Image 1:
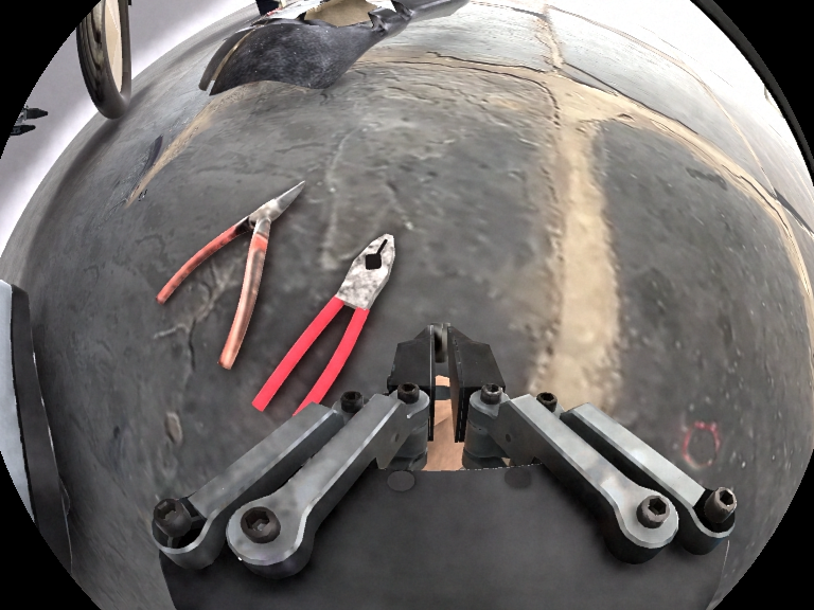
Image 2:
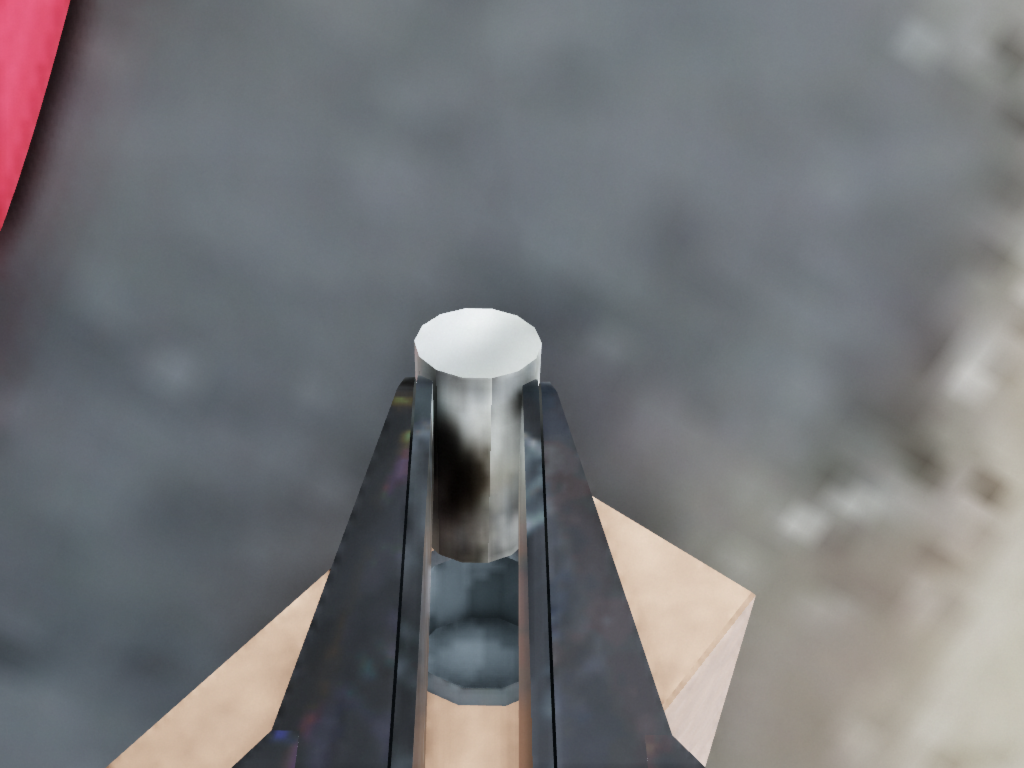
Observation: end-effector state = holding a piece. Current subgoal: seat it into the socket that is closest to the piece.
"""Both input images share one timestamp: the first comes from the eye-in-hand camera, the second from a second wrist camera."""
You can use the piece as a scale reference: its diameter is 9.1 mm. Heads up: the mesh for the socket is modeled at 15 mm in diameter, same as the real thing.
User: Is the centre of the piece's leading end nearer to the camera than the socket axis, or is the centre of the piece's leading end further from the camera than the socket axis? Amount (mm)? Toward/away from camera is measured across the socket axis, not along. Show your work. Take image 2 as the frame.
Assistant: Image 2: leading end at [475, 523], socket at [482, 618]
Image 1: leading end at [439, 361], socket at [440, 392]
Let g be the gap along the axis, d the offset away from image 2's camera, and s the offset to the right in image 2
s ≈ -0.7 mm
In image 2 it looks 7.5 mm out along the axis: 0.56 g + 0.83 d = 7.5
In image 1 it looks 14.4 mm out along the axis: 0.91 g + 0.41 d + 0.02 s = 14.4
Solving: g = 16.9 mm, d = -2.4 mm
So: nearer, 2.4 mm
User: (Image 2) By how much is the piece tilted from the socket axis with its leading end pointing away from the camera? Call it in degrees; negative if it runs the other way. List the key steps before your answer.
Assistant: Leading end at [475, 523]
10 mm back along its center line: [477, 425]
If it were straight, that would be at [476, 439]
The difference has a component of 14.4 px further from the camera
At about 9.69 px/mm, that's 14.4 / 9.69 = 1.5 mm
Its rear end leans asin(1.5 / 10) = 9° that way, so its leading end points nearer to the camera
So: -9
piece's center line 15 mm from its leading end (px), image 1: [439, 328]
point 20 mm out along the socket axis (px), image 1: [441, 353]
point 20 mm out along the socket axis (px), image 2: [485, 474]
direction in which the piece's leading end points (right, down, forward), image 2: [-0.03, 0.81, 0.59]
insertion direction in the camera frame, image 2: [-0.03, 0.71, 0.70]
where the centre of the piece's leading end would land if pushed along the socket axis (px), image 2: [474, 641]
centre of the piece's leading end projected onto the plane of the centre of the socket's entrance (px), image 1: [438, 394]
